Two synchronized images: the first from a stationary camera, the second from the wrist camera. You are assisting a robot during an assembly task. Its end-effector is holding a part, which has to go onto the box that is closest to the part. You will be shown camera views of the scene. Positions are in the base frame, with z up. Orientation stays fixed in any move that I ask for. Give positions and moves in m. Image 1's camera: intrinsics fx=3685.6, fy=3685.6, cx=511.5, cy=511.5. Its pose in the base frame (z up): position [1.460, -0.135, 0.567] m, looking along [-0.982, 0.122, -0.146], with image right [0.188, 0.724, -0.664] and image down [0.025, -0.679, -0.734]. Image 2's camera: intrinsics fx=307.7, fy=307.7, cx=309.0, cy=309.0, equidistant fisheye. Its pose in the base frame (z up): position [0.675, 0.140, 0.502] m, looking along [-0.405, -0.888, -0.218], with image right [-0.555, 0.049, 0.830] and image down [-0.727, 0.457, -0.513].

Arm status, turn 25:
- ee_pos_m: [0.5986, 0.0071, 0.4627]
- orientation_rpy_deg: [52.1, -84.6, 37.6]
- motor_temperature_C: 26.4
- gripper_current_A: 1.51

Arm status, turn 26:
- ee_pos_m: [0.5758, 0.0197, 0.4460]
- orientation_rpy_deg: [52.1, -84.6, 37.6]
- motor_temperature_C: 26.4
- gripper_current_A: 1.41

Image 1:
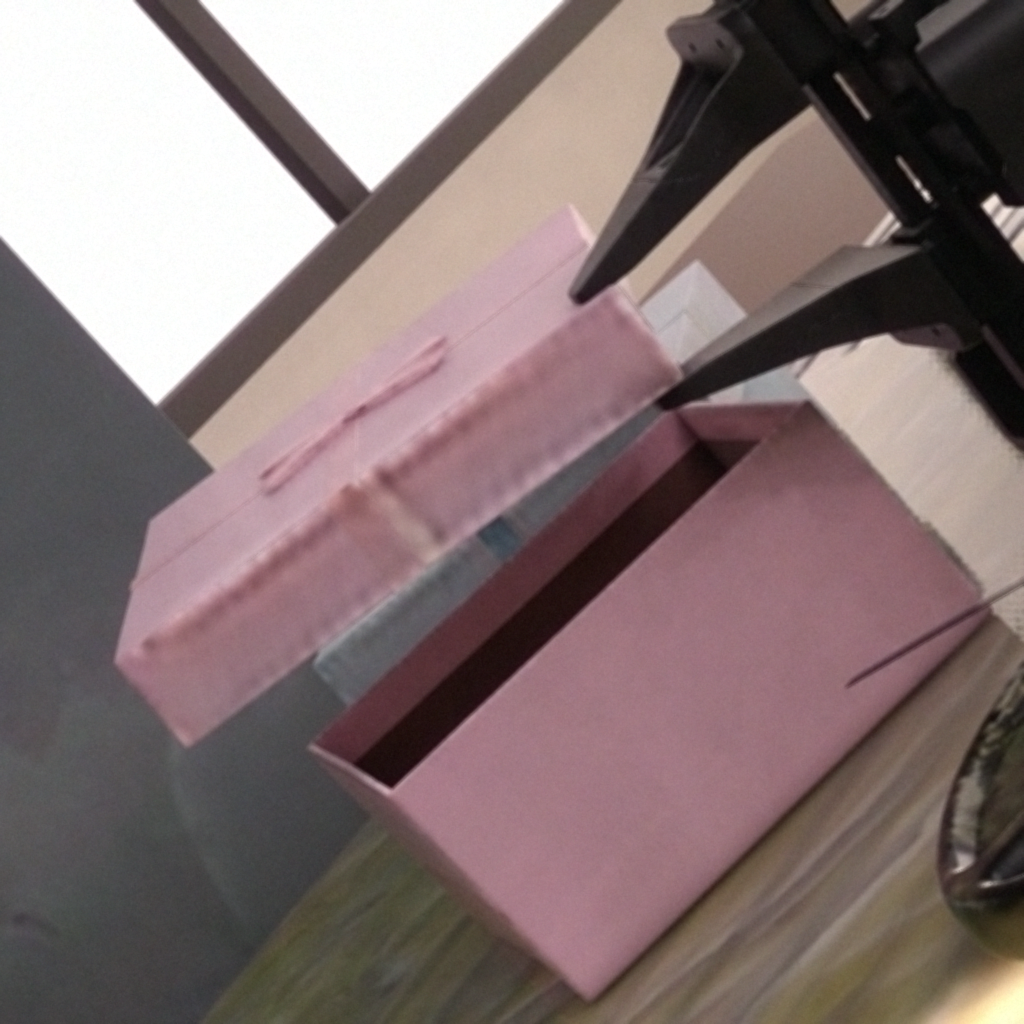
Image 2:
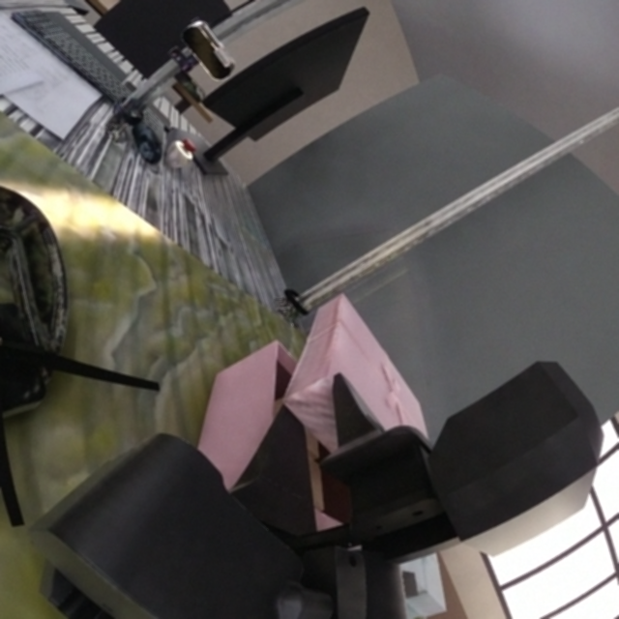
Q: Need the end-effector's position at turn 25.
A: [0.5986, 0.0071, 0.4627]
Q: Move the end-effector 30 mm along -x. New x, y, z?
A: [0.5458, 0.0197, 0.4460]
